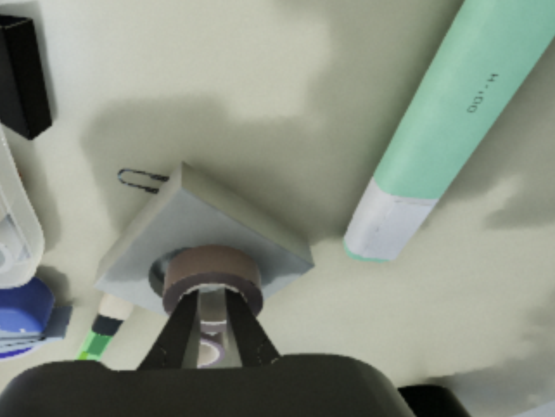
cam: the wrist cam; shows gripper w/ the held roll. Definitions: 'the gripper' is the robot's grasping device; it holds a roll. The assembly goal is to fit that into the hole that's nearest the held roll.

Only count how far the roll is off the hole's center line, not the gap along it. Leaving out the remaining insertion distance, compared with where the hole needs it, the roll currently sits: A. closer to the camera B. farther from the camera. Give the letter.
A
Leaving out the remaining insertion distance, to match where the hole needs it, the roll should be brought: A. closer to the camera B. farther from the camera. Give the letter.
B
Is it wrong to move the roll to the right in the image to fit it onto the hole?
Yes
